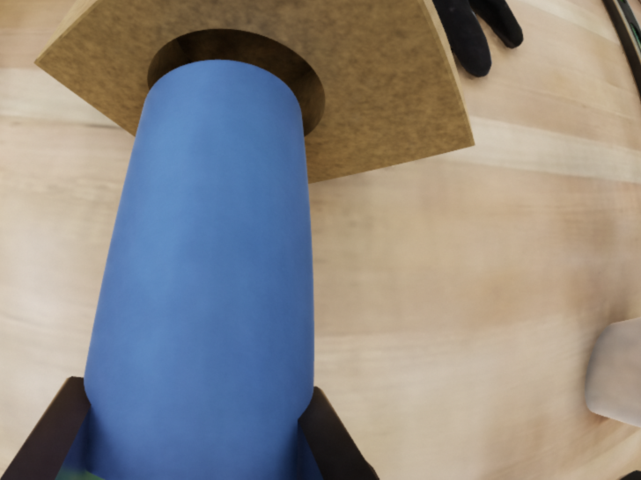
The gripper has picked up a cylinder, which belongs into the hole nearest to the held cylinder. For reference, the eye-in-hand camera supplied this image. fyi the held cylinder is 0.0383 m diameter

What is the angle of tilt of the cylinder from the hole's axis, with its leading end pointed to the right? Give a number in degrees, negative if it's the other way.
-7
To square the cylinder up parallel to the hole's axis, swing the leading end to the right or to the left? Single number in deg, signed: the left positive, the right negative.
-7
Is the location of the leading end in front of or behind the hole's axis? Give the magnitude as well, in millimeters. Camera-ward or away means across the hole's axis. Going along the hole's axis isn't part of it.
3.6 mm behind
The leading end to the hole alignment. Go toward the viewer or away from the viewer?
Toward
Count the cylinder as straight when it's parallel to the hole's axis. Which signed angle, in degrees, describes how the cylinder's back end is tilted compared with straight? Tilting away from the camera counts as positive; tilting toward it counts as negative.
-6°
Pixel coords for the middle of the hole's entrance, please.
(234,99)
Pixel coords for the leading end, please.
(222,118)
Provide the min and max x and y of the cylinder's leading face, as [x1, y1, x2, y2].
[144, 56, 301, 164]
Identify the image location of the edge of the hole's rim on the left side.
(147,79)
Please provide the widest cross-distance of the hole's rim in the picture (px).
180
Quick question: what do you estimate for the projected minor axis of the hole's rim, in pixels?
117
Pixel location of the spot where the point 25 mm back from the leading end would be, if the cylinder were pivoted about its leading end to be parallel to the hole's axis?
(199,212)
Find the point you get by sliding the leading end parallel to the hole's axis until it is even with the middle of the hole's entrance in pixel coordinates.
(225,106)
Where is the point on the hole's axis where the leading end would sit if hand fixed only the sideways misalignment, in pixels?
(231,111)
